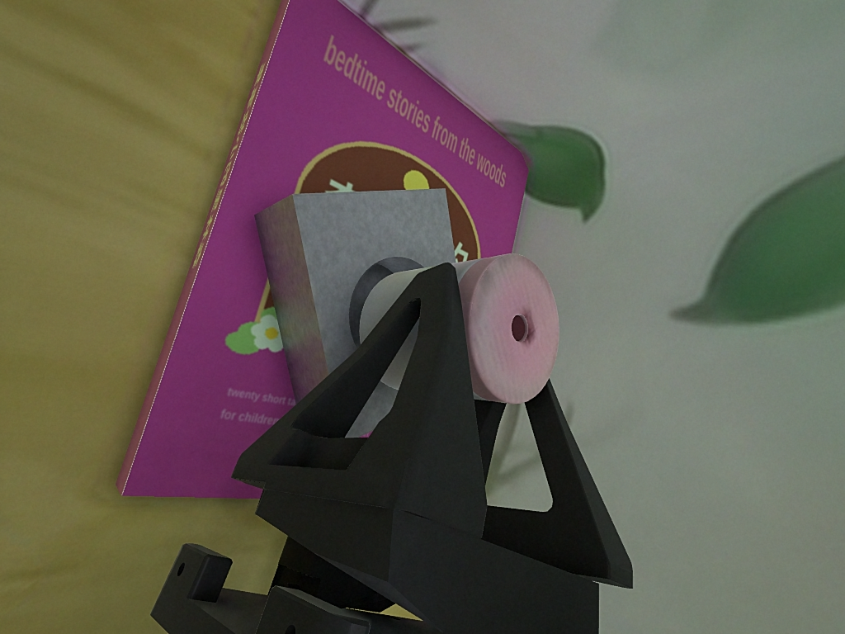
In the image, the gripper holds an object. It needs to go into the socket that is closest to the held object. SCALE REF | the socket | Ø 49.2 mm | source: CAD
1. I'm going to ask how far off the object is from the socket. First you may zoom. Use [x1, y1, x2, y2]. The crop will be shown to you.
[280, 190, 610, 520]
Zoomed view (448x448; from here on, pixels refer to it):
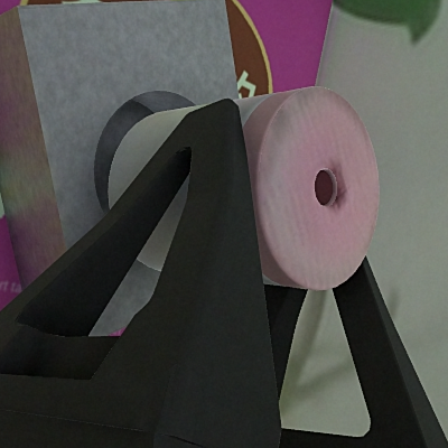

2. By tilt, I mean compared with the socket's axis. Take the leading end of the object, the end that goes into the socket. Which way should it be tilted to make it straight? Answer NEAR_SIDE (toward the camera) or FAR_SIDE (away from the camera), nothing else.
FAR_SIDE

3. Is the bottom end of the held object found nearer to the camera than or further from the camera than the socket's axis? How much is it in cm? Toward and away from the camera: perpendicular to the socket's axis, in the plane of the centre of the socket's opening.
0.0 cm

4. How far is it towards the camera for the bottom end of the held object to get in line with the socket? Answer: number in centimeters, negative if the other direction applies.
0.0

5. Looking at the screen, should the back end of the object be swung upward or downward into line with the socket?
downward

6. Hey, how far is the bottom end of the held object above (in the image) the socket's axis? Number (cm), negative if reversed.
-0.6

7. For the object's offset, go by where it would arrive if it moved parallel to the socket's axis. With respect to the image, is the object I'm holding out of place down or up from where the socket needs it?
down
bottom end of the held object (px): (173, 191)
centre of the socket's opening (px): (164, 170)
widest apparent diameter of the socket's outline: 158 px
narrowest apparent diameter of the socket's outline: 128 px
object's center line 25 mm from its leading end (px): (232, 189)
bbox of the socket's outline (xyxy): [94, 90, 222, 248]
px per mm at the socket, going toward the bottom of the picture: 3.2
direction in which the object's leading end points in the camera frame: [-0.66, 0.04, 0.75]
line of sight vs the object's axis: 39.5 degrees
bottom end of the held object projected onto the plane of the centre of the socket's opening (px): (162, 190)
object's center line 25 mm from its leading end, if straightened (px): (229, 195)
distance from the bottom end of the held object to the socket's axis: 0.6 cm
